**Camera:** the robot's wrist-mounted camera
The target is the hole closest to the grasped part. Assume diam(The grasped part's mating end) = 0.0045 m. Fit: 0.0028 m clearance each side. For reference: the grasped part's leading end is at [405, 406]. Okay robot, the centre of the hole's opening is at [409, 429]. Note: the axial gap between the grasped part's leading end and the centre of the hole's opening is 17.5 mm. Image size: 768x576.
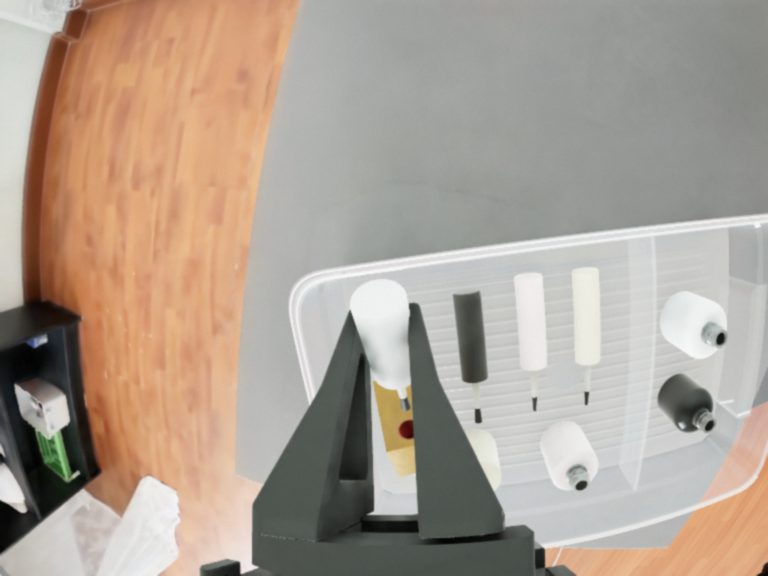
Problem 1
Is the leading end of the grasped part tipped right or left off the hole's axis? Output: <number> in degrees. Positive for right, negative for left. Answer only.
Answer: -1

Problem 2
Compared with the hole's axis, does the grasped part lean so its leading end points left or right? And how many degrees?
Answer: Left, 1°

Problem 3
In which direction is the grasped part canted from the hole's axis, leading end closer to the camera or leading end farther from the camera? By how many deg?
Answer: Farther, 2°

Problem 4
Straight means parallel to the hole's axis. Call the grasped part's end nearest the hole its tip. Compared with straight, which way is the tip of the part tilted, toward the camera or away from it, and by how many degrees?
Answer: Away from the camera, 2°

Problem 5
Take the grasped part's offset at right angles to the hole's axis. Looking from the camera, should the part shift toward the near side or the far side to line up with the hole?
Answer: Near side

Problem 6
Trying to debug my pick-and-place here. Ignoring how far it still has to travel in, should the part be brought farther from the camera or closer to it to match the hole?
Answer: Closer

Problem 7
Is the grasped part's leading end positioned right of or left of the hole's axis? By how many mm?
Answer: Right, 2 mm

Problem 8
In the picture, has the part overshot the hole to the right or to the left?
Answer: It has overshot to the right.

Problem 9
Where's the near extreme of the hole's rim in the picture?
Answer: [412, 437]

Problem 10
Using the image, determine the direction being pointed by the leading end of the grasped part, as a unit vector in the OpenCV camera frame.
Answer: [0.17, 0.71, 0.68]

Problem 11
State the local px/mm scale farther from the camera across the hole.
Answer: 1.8

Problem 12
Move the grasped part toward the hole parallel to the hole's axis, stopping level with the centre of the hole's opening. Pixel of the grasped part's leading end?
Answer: [411, 424]

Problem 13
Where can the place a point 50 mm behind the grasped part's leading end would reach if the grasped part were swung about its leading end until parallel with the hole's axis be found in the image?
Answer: [384, 338]
